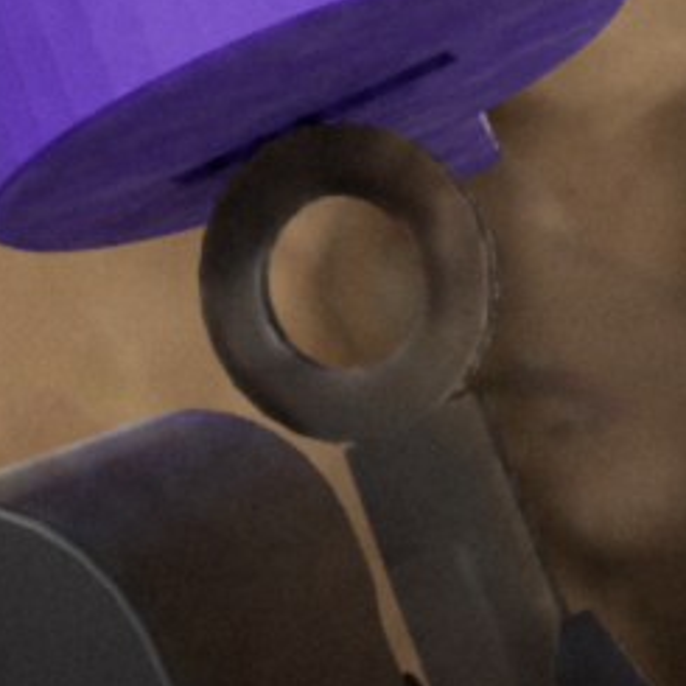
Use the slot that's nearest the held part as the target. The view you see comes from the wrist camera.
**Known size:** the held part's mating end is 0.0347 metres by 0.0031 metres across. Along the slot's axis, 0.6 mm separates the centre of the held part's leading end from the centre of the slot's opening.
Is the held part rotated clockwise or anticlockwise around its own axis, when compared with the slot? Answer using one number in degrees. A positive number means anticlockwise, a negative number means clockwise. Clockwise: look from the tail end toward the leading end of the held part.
11

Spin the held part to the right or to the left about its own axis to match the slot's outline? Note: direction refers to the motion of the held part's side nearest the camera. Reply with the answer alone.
Right
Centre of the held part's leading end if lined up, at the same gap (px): [313, 125]
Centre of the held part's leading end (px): [285, 135]
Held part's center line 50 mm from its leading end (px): [432, 517]

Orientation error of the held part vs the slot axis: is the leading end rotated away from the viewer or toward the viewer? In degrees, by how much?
Toward, 2°
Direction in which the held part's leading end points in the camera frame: [-0.35, -0.93, 0.14]
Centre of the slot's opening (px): [311, 120]
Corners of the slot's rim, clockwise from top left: [166, 180], [446, 50], [459, 59], [187, 185]
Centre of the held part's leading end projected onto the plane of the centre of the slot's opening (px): [283, 131]
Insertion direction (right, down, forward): [-0.35, -0.92, 0.17]
